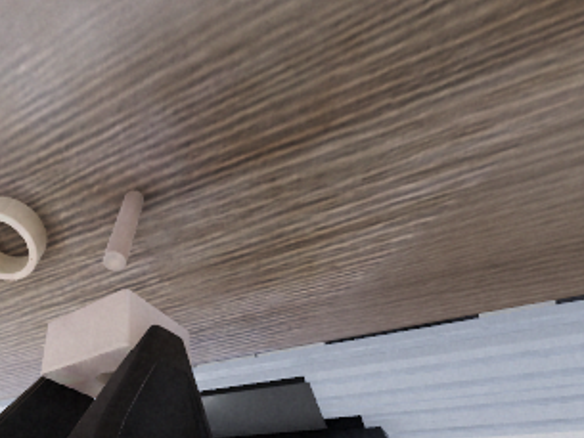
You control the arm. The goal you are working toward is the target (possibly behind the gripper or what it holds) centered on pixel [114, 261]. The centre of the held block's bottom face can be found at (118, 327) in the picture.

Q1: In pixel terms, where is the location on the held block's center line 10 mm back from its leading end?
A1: (117, 360)
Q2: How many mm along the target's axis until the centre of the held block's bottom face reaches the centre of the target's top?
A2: 32.1 mm
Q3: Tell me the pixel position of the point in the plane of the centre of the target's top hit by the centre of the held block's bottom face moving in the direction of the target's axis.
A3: (133, 263)
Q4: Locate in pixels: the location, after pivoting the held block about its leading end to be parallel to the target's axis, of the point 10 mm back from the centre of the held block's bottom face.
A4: (111, 354)
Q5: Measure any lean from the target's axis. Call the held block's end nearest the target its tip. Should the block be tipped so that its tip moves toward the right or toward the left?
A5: Its tip should move toward the right.
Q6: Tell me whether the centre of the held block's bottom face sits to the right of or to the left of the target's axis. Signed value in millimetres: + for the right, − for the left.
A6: +6.8
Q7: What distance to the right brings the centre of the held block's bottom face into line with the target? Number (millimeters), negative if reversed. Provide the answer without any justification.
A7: -6.8
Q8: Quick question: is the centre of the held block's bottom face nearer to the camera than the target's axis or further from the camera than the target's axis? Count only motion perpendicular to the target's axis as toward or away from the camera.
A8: Nearer
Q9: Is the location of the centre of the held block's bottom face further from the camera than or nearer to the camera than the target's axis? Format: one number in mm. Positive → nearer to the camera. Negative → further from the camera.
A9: +1.8
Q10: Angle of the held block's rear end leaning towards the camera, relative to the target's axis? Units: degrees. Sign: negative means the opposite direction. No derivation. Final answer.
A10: -14
